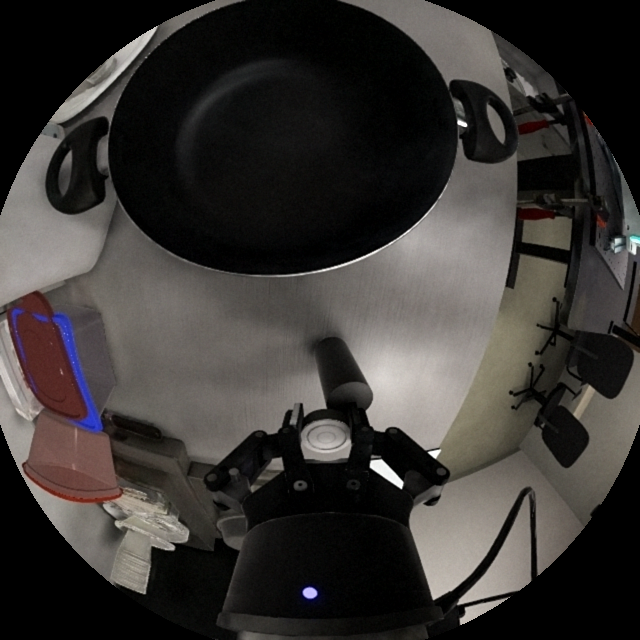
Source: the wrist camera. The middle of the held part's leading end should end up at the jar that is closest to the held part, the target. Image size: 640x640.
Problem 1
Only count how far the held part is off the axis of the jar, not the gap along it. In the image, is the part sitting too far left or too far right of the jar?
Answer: Left
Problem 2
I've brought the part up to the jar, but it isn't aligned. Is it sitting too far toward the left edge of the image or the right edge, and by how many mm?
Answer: The left edge, 24.9 mm
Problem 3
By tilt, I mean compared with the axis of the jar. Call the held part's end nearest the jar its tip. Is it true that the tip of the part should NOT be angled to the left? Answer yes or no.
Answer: no
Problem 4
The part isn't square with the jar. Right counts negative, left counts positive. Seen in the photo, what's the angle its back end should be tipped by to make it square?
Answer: -7°
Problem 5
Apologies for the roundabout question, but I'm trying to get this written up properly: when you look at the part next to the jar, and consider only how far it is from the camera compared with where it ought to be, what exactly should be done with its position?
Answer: Move it closer to the camera
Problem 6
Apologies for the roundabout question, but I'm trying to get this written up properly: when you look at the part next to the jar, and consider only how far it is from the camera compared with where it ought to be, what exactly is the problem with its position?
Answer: It's too far from the camera
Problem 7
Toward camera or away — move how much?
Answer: 10.2 mm toward the camera.
